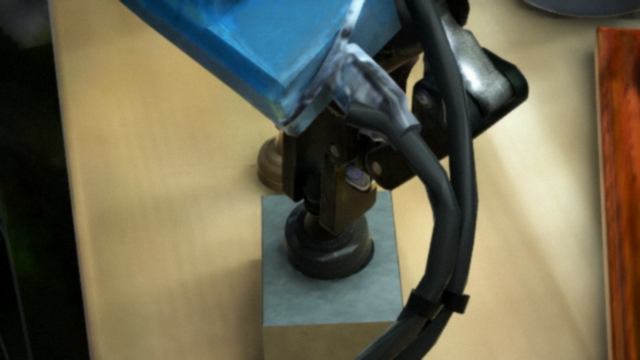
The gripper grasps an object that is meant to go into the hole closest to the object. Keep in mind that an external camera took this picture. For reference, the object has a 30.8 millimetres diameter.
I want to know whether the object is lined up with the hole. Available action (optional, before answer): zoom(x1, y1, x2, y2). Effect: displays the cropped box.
zoom(210, 120, 450, 360)
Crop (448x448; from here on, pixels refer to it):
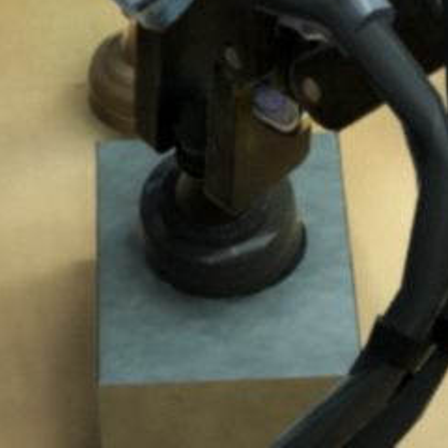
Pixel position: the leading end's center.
(220, 230)
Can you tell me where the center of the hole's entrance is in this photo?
(222, 240)
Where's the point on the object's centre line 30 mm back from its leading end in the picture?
(208, 138)
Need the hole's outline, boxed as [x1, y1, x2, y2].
[137, 184, 307, 298]
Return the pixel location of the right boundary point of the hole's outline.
(307, 238)
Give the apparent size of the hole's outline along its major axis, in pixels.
170 px
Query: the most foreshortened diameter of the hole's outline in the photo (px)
114 px
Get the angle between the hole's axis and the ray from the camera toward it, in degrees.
48°
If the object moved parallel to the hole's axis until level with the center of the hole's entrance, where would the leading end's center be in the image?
(220, 246)
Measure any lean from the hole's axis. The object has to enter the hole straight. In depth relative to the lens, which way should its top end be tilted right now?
Away from the lens
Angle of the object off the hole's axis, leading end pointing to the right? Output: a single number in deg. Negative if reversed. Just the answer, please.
3
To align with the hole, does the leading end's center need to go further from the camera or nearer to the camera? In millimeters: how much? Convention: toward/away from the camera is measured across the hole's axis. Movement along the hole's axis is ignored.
further, 1.6 mm
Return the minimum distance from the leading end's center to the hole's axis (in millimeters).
1.7 mm
